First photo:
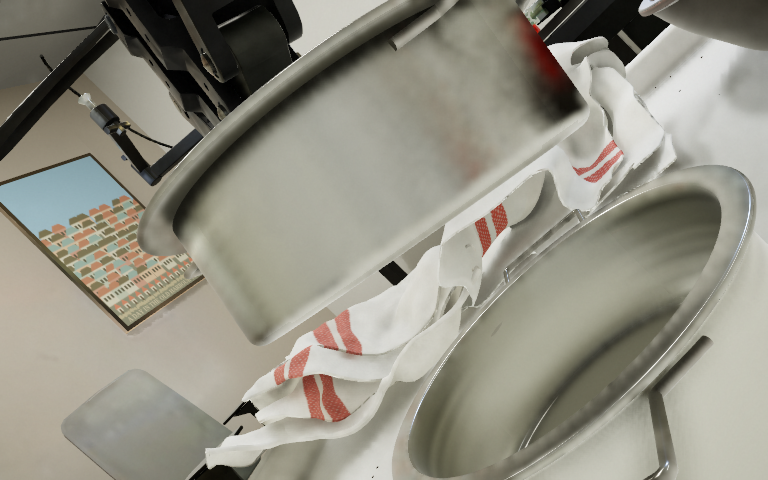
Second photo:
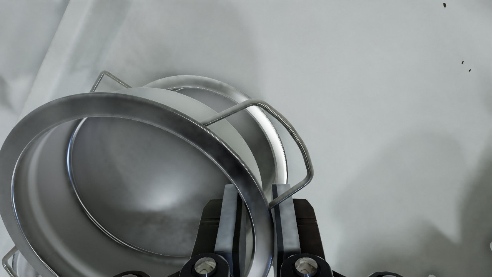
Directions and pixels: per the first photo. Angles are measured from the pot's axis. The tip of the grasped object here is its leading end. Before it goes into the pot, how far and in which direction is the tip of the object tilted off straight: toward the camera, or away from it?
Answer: 4° toward the camera
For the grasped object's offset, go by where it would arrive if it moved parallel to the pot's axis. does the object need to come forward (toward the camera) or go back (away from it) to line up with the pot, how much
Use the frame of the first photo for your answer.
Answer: back, 4.2 mm
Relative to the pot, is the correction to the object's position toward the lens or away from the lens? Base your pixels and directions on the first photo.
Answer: Away from the lens
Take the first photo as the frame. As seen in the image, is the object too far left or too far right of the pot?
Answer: Too far left
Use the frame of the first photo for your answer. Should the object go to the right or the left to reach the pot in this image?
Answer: The right
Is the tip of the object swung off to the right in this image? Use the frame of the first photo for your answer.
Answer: No.
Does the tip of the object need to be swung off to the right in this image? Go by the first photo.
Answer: Yes.
